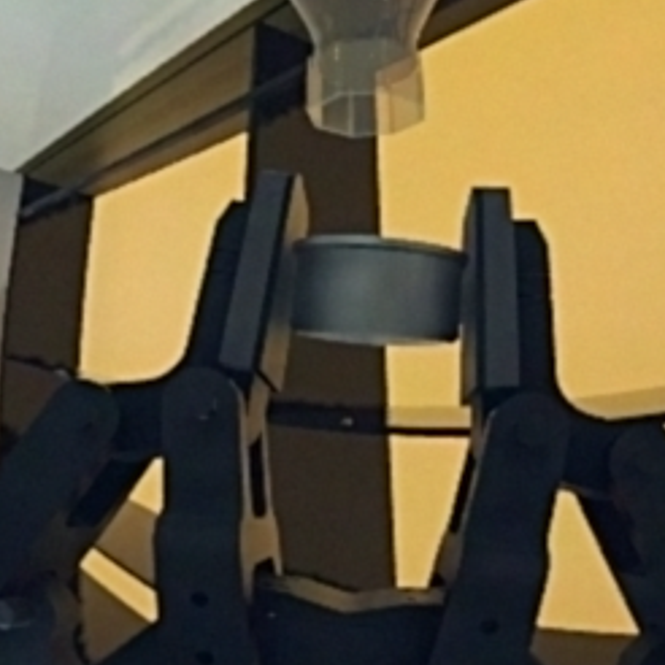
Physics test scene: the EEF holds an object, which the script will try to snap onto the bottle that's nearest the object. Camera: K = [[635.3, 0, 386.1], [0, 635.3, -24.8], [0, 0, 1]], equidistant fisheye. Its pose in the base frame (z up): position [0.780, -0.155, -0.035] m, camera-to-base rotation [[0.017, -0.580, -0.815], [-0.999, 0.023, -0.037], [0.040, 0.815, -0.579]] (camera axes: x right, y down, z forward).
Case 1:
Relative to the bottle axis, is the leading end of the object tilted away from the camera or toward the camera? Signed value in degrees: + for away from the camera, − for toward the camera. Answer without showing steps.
0.8
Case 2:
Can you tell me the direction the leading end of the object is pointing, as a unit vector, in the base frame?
[-0.01, -0.11, -0.99]
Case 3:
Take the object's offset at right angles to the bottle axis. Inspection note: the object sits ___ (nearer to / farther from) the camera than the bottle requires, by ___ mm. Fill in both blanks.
Nearer to, 8.2 mm
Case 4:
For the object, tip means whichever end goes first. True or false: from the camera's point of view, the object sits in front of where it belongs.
True
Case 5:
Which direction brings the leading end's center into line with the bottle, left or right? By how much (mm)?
left, 1.6 mm
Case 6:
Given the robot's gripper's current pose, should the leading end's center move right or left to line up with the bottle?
left
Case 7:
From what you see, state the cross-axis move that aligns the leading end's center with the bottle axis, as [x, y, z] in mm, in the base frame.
[-8.2, 1.5, 0.0]
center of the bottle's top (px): (367, 115)
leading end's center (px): (380, 255)
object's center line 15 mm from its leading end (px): (374, 334)
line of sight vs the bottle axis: 67.2°
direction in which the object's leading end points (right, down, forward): [0.07, -0.80, 0.59]
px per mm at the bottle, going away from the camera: 1.8
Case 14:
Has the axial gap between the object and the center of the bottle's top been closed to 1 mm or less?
no
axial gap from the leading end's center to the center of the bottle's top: 32.1 mm
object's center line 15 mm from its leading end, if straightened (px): (383, 335)
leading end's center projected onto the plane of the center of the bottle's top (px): (374, 99)
